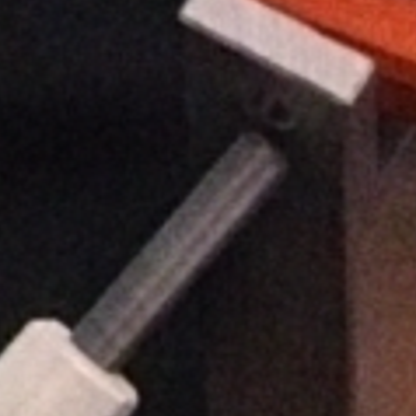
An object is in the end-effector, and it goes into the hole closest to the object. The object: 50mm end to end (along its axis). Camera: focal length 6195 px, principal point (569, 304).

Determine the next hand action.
Tilt the object's rear end 6.9° right and 26.0° closer to the camera, pivoting on its leading end. Move the object 3.0 mm left and 0.9 mm closer to the camera. Then guide it straight in.
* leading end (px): (271, 147)
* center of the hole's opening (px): (263, 104)
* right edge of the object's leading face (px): (293, 166)
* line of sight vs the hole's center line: 68.4°
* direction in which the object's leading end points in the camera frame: [0.66, -0.75, -0.07]
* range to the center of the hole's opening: 62.5 cm
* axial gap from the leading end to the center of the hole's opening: 3.0 mm
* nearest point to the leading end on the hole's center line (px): (248, 127)
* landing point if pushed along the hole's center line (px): (286, 124)
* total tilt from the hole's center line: 26.9°
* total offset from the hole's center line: 3.2 mm
